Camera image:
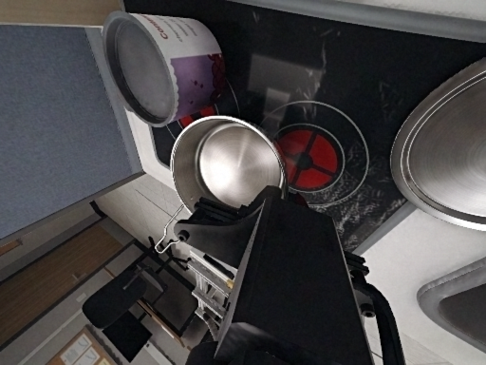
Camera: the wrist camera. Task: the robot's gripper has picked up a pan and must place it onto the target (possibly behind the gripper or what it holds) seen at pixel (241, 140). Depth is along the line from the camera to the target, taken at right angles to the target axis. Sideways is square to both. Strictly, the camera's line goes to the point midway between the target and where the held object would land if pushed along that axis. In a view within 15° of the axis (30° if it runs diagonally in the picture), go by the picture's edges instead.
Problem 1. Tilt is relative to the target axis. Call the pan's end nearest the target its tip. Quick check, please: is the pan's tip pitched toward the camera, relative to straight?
No

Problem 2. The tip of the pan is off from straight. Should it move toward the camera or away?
toward

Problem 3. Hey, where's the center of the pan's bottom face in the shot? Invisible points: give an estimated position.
[237, 171]

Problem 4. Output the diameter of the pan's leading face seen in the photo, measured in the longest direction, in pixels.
96

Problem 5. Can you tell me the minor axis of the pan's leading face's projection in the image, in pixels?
83

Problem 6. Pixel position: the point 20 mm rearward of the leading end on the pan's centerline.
[228, 179]

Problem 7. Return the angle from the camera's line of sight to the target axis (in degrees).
40

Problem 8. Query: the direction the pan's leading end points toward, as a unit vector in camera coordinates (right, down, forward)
[0.36, -0.38, 0.86]

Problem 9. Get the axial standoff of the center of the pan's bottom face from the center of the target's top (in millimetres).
20

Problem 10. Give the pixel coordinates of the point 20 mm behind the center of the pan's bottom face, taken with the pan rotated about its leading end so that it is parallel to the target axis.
[224, 183]

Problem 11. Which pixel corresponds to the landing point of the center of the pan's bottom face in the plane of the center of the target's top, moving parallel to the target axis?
[248, 160]

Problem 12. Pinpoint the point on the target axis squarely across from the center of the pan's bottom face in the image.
[228, 149]
